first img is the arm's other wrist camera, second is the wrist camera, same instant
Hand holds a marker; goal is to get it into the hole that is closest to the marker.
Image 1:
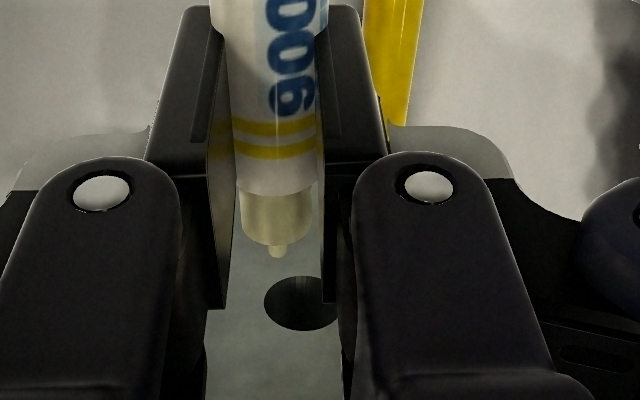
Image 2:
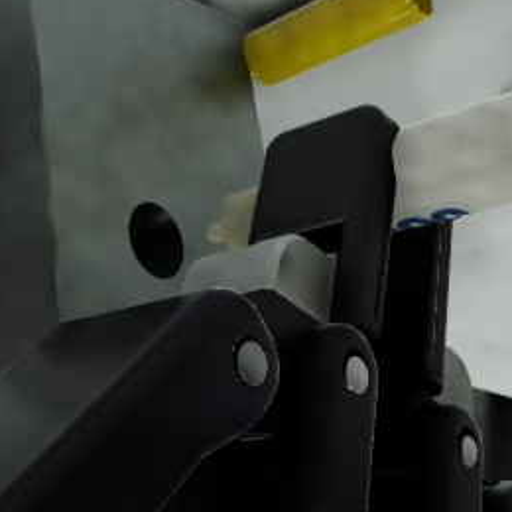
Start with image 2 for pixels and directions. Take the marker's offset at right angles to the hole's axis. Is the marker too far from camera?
No
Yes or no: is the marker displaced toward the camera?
Yes
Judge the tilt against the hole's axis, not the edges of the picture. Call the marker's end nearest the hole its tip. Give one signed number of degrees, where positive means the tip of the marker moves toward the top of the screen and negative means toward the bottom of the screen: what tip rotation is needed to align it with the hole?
-3
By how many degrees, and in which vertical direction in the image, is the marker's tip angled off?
3° up
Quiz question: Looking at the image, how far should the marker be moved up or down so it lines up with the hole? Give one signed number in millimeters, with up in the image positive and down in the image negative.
+2.5 mm
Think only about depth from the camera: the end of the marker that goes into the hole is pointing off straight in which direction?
Away from the camera
